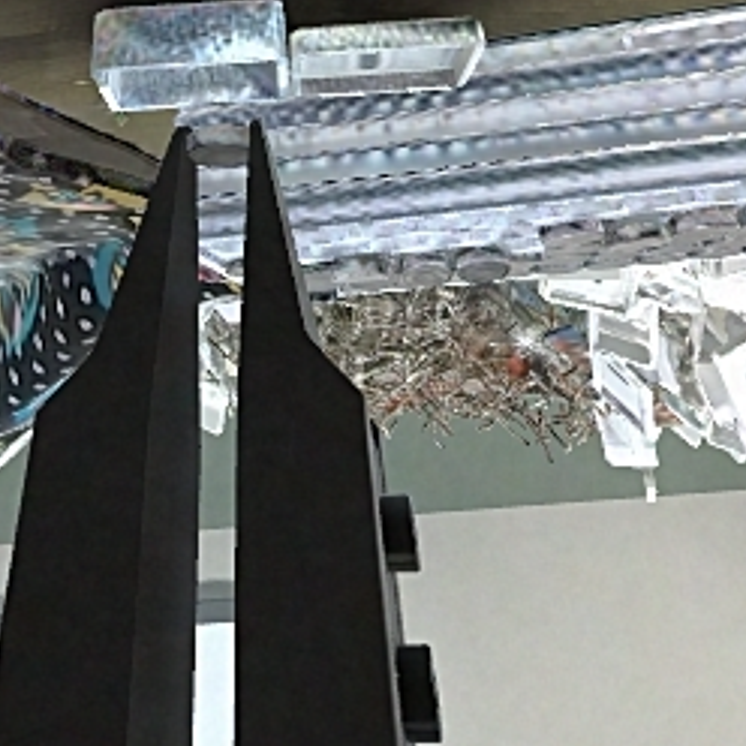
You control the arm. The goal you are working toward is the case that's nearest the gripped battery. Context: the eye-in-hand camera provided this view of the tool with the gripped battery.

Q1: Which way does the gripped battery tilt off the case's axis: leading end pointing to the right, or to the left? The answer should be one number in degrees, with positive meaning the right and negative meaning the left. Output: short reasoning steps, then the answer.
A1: Leading end at (224, 133)
10 mm back along its center line: (226, 208)
If it were straight, that would be at (227, 209)
The difference has a component of 0.9 px to the left
At about 7.3 px/mm, that's 0.9 / 7.3 = 0.1 mm
Its tail end leans asin(0.1 / 10) = 1° that way, so its leading end points to the right
So: 1
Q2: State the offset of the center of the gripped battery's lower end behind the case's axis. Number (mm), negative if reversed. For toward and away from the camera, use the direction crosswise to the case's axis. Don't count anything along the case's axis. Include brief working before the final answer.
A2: Leading end at (224, 133), case at (194, 85)
Gap along the axis ≈ 5.8 mm
Pushed straight in, it lands at (223, 93)
Its miss has a component of 9.5 px away from the viewer
Scale that way ≈ 2.37 px/mm
Offset = 9.5 / 2.37 = 4.0 mm
So: 4.0
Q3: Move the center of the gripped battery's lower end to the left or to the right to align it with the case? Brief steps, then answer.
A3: Leading end at (224, 133), case at (194, 85)
Gap along the axis ≈ 5.8 mm
Pushed straight in, it lands at (223, 93)
Its miss has a component of 28.5 px to the right
Scale that way ≈ 6.74 px/mm
Offset = 28.5 / 6.74 = 4.2 mm
So: left
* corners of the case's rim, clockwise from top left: (99, 72), (278, 59), (279, 97), (119, 109)
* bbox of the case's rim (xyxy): [99, 59, 279, 109]
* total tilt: 2°
